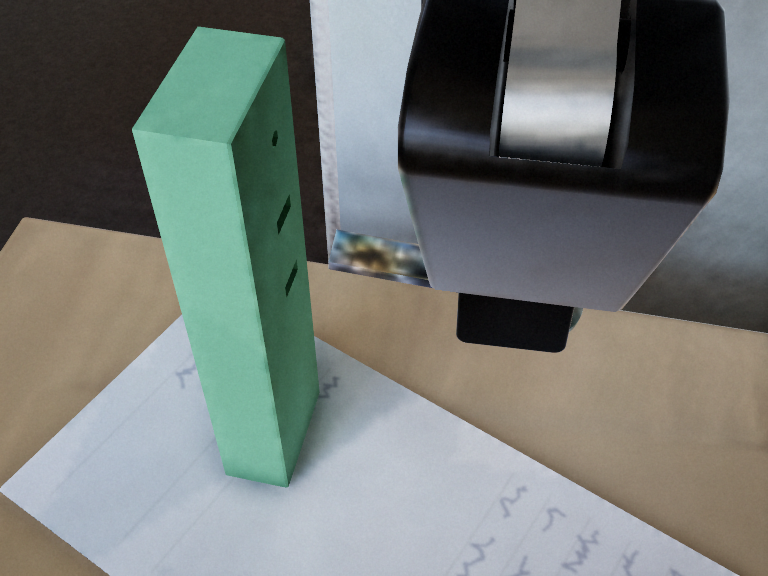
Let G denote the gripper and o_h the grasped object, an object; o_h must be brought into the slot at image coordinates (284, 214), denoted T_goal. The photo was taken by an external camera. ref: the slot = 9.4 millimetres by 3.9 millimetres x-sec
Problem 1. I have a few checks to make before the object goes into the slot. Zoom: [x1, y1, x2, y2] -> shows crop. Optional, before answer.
[200, 150, 430, 380]
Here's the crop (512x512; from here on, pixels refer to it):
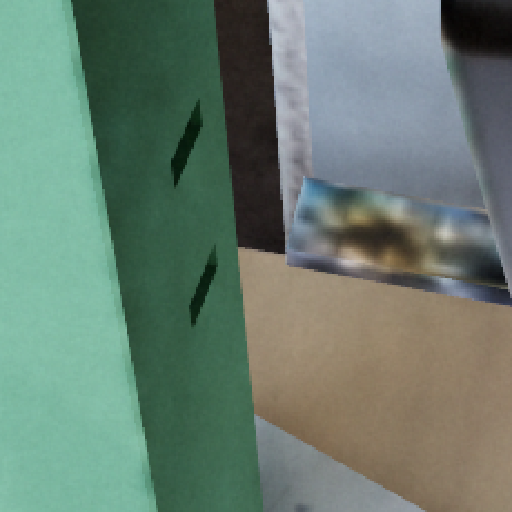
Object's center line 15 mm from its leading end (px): (449, 249)
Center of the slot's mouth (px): (187, 143)
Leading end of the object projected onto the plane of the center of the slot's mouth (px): (160, 198)
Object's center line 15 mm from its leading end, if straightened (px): (449, 246)
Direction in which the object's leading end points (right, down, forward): [-0.98, -0.18, 0.03]
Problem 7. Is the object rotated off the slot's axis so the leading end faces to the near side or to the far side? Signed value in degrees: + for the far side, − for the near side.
-6
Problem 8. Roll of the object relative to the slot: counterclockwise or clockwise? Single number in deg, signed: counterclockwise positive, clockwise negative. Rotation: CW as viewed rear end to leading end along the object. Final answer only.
+10
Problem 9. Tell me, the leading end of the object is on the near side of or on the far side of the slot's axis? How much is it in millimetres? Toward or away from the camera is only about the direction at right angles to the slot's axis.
Near side, 6 mm
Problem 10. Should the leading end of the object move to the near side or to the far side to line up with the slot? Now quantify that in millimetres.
Far side, 6 mm
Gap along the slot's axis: 13 mm
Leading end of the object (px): (294, 220)
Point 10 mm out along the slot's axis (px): (284, 159)
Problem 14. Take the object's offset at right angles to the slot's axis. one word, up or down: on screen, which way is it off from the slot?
down
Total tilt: 6°
